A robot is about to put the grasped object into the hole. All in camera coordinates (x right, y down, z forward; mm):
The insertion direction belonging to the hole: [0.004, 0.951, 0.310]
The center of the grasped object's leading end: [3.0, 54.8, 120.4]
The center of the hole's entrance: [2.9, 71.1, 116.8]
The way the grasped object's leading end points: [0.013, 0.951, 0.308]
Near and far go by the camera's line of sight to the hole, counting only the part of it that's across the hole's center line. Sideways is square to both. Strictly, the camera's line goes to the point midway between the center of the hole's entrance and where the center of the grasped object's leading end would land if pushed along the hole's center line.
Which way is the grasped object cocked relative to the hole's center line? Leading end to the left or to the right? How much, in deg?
1 degree right
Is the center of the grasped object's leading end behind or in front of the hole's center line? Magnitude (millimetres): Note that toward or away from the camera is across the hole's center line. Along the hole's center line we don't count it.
8 mm behind
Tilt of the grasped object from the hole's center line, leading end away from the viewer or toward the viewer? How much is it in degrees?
0 degrees
